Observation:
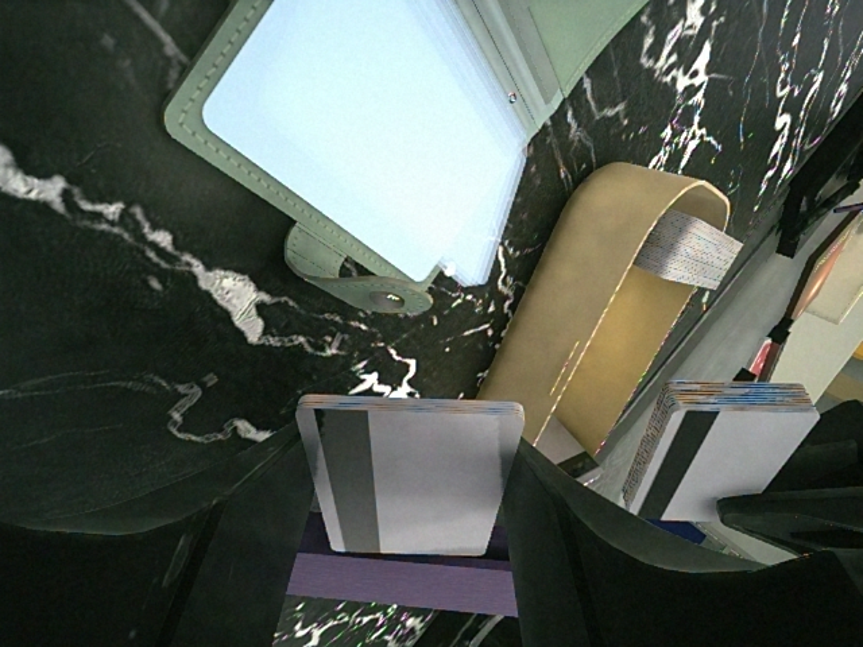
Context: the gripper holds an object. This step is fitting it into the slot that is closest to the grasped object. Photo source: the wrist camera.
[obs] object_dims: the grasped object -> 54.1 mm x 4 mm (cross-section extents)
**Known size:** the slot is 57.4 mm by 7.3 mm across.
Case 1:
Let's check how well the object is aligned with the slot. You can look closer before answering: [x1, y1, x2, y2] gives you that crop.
[260, 287, 620, 647]
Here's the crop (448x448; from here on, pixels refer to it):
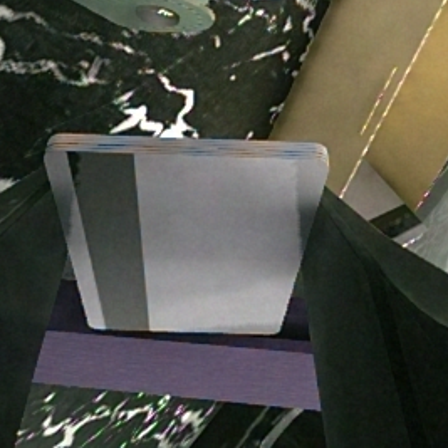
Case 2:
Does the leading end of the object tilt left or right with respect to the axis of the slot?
Left
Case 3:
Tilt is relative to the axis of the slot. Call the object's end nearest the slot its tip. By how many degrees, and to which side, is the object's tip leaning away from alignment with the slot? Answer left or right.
4 degrees, left
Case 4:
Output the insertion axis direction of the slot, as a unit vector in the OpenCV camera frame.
[0.04, 0.76, 0.65]
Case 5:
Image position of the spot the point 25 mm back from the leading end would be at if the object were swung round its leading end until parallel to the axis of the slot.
(177, 281)
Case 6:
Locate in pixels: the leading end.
(185, 324)
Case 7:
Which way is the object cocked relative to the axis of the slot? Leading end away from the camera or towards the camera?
Away
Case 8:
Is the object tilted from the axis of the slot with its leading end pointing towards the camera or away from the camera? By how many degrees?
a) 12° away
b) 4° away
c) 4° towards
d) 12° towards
b
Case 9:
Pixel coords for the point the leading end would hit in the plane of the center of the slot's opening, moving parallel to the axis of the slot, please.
(185, 329)
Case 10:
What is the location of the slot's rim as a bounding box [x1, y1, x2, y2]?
[131, 301, 328, 343]
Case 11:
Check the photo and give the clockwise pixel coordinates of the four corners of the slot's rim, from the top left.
(136, 301), (327, 317), (328, 343), (131, 326)
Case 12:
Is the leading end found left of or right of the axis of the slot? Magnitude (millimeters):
12.8 mm left
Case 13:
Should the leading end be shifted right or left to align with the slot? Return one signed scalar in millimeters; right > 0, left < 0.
12.8
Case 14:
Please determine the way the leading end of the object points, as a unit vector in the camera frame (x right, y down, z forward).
[-0.04, 0.72, 0.69]
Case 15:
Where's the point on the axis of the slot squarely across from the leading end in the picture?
(228, 316)
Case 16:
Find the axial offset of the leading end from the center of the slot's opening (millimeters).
3.5
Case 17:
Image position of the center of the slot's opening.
(228, 321)
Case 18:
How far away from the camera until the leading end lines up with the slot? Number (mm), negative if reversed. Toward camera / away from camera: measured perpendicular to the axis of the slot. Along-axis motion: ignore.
0.6
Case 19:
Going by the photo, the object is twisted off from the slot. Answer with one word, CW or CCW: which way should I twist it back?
CW
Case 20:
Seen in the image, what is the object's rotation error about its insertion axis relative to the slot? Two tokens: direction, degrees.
anticlockwise 5
